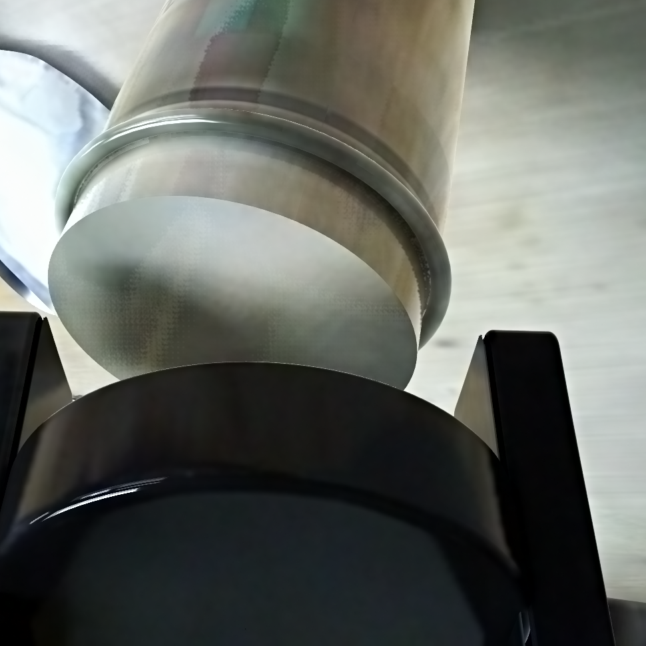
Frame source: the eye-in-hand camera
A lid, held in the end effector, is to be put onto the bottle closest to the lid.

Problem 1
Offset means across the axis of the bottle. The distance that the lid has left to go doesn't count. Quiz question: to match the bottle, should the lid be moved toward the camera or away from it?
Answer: Away from it
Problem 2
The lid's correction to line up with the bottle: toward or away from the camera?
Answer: Away
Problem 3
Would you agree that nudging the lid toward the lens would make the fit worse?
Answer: Yes
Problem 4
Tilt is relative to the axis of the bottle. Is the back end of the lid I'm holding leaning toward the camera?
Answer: Yes.
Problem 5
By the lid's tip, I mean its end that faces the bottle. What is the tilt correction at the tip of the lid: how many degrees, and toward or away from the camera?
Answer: 7° toward the camera
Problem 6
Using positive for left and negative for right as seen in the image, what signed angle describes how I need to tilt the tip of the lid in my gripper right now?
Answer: -10°
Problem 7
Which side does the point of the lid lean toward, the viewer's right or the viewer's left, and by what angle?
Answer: The viewer's left, 10°
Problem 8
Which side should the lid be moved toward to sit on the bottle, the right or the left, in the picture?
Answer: left
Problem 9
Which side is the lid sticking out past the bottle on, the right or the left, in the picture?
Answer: right
